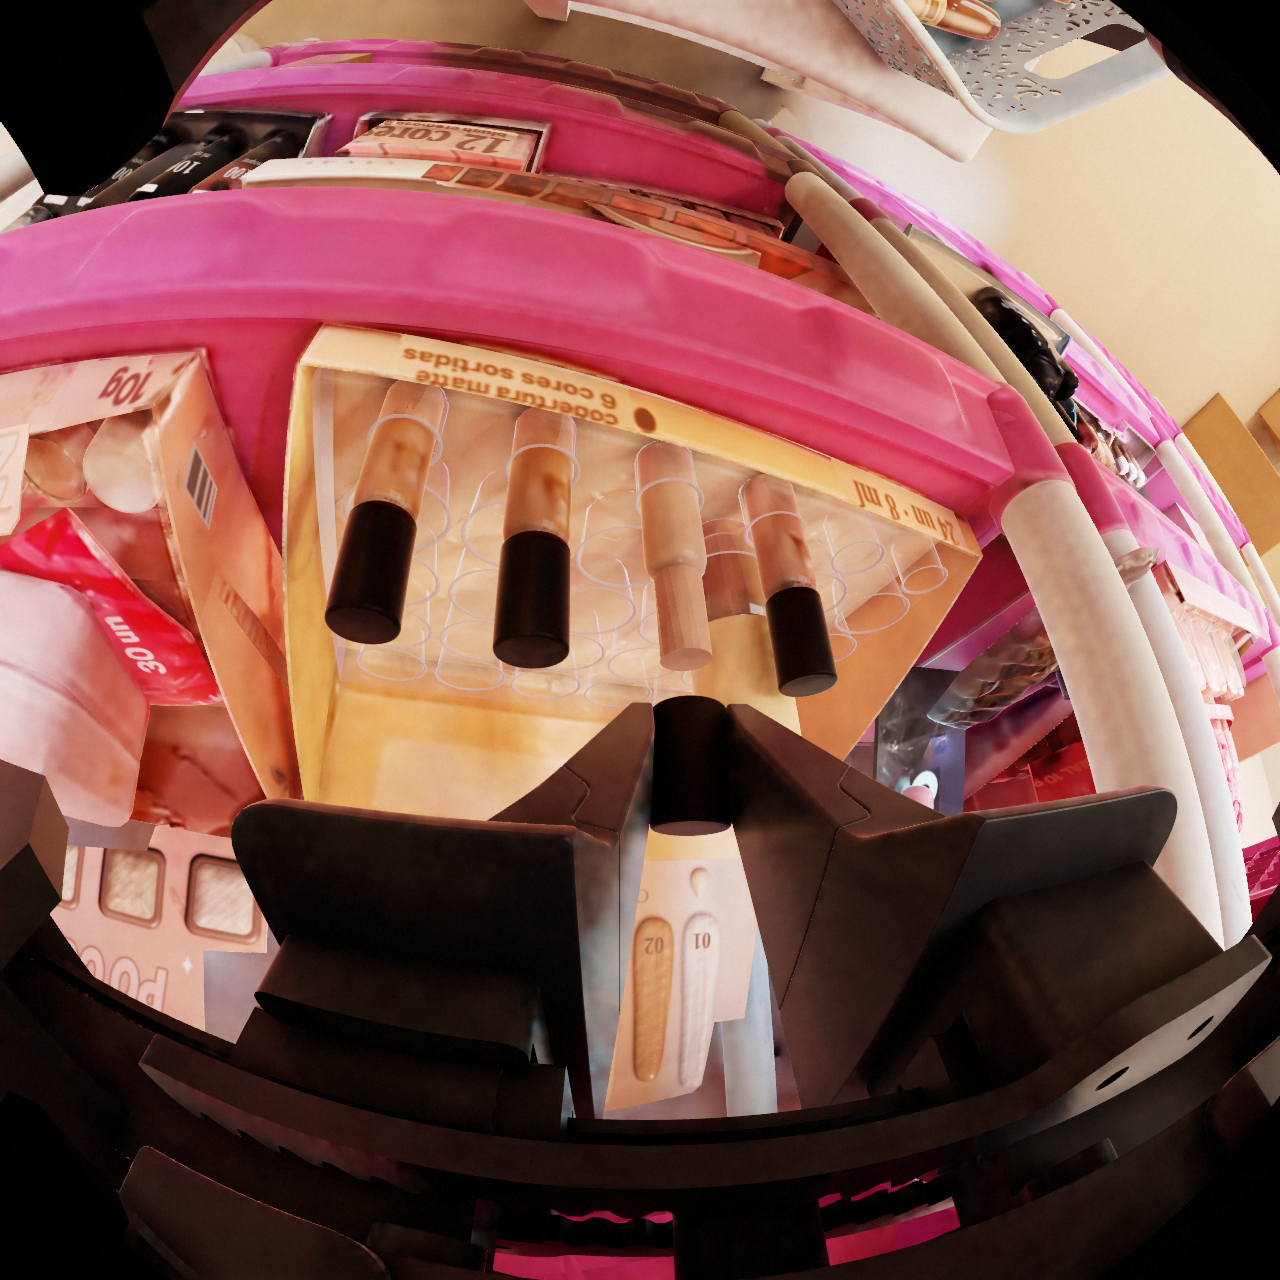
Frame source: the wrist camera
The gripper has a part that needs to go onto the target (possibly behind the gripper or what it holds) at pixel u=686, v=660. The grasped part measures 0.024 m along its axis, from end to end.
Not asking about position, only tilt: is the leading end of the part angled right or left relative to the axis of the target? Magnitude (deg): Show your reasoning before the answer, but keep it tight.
Leading end at [688, 709]
20 mm back along its center line: [691, 809]
If it were straight, that would be at [698, 810]
The difference has a component of 7.1 px left
At about 5.49 px/mm, that's 7.1 / 5.49 = 1.3 mm
Its back end leans asin(1.3 / 20) = 4° that way, so its leading end points right
Final answer: 4° right

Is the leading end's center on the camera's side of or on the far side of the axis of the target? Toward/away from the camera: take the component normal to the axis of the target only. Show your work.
Leading end at [688, 709], target at [686, 660]
Gap along the axis ≈ 12.2 mm
Pushed straight on, it lands at [683, 653]
Its miss has a component of 6.4 px towards the camera
Scale that way ≈ 2.12 px/mm
Offset = 6.4 / 2.12 = 3.0 mm
Final answer: camera's side

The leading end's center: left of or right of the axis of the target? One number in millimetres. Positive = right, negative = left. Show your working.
Leading end at [688, 709], target at [686, 660]
Gap along the axis ≈ 12.2 mm
Pushed straight on, it lands at [683, 653]
Its miss has a component of 2.5 px left
Scale that way ≈ 4.85 px/mm
Offset = 2.5 / 4.85 = 0.5 mm
Final answer: -0.5
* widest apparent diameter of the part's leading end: 75 px
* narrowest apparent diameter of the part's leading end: 30 px
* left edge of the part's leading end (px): [651, 711]
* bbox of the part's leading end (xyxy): [651, 693, 726, 724]
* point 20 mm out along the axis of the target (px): [695, 751]
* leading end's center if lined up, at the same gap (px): [691, 714]
